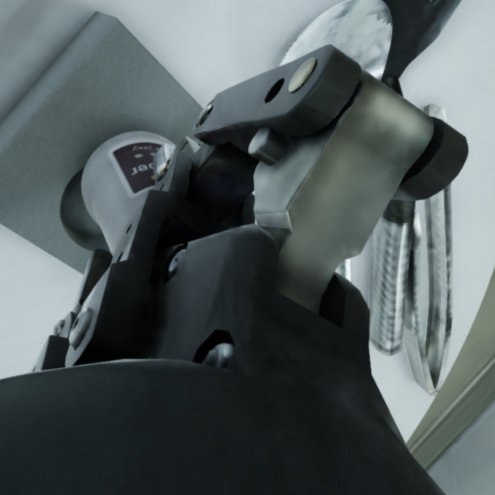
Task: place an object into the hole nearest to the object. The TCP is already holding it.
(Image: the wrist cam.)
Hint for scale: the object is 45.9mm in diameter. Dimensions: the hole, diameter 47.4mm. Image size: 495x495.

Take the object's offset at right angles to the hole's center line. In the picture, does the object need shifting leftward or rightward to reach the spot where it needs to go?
It needs shifting leftward.
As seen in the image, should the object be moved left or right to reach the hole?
Left
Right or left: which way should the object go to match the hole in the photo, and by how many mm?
Left, 7.6 mm
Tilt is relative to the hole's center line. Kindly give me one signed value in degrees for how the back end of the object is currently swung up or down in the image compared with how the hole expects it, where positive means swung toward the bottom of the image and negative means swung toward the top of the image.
+3°
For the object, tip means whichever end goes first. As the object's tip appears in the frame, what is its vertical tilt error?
Tip tilted up
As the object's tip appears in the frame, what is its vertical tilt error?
Tip tilted up
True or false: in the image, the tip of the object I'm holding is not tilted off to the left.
True
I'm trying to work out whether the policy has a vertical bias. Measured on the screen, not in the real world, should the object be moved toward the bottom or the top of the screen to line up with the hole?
Bottom
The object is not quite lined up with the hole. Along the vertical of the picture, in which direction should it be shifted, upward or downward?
Downward
